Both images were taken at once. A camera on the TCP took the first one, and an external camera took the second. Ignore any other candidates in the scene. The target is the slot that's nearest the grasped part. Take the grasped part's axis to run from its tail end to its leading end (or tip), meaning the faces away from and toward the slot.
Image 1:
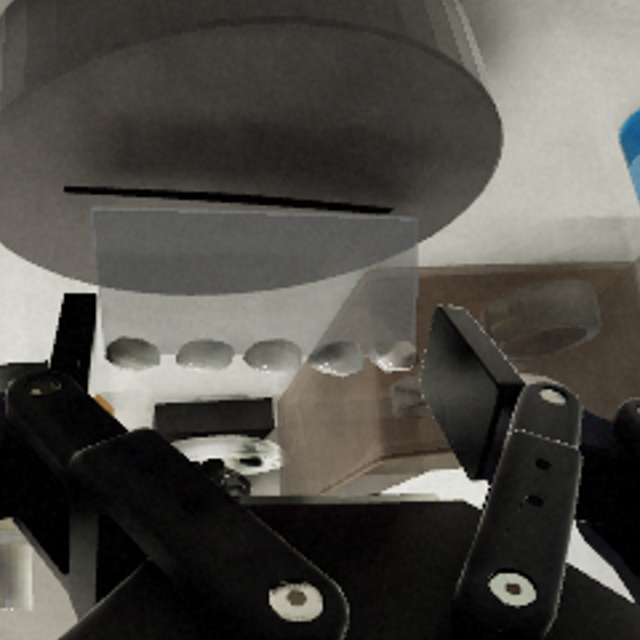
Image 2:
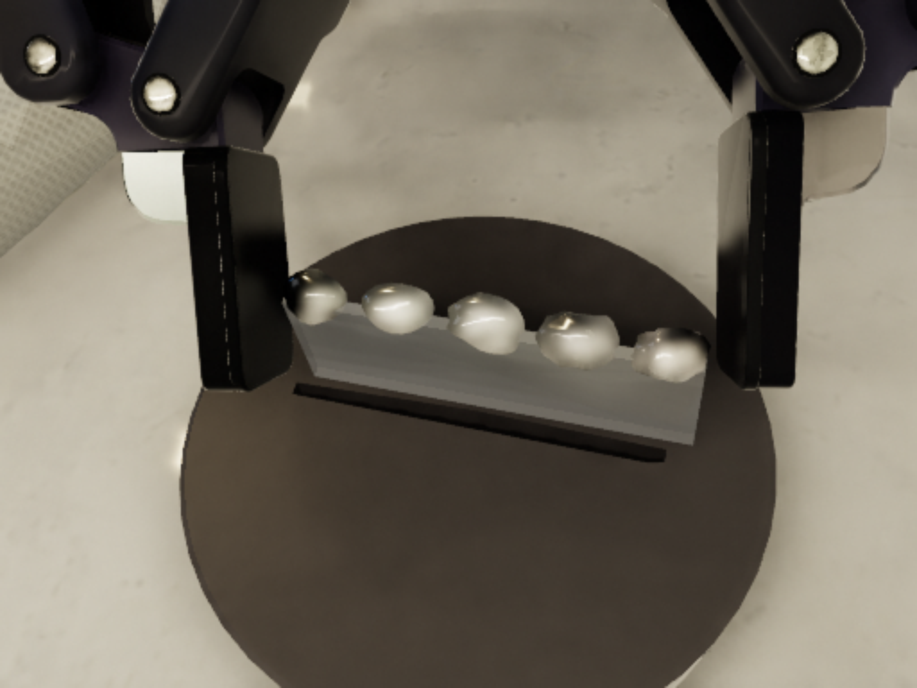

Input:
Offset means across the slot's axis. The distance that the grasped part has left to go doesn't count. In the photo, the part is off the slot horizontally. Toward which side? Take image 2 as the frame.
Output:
The right side
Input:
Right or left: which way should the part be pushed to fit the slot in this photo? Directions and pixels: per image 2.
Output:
It should be pushed to the left.
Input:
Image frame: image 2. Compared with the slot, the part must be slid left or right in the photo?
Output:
Left
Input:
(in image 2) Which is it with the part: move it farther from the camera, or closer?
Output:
Move it closer to the camera, 0.6 mm.
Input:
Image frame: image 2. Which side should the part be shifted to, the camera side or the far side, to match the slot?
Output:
The camera side, 0.6 mm.
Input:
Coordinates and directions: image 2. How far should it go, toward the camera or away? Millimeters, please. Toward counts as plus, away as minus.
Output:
+0.6 mm
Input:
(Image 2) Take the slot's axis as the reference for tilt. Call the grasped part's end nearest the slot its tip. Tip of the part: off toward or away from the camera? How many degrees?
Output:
Away, 8.1°
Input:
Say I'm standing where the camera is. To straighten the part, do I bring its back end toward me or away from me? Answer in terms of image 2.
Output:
Away
